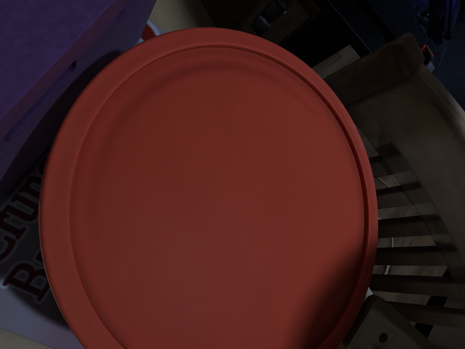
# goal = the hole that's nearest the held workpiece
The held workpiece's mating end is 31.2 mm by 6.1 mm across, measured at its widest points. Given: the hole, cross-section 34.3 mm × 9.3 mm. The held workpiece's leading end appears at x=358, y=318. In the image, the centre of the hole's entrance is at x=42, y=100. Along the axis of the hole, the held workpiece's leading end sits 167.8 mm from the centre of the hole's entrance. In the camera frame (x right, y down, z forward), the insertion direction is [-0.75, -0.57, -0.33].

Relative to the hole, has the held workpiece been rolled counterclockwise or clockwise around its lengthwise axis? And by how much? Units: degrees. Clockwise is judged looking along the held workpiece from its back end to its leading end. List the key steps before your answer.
Across its leading end, its midline runs from x=343, y=344 to x=374, y=294
Matched to the hole, that would run from x=347, y=347 to x=369, y=292
So it's rolled about 12° counterclockwise
=> 12° counterclockwise

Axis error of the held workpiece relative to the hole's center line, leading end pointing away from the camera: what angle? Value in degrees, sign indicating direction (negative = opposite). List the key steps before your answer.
If it were straight, the held workpiece would be seen about 139° from end-on
It's seen about 136° from end-on
Its back end leans 139 - 136 = 3° towards the camera, so its leading end points away from the camera
=> 3

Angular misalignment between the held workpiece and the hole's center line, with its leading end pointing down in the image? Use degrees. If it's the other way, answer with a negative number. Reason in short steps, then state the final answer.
Leading end at x=358, y=318
20 mm back along its center line: x=383, y=338
If it were straight, that would be at x=382, y=335
The difference has a component of 2.2 px down in the image
At about 1.96 px/mm, that's 2.2 / 1.96 = 1.1 mm
Its back end leans asin(1.1 / 20) = 3° that way, so its leading end points up in the image
=> -3
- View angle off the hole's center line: 78°
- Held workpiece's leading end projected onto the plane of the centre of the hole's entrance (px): x=41, y=101
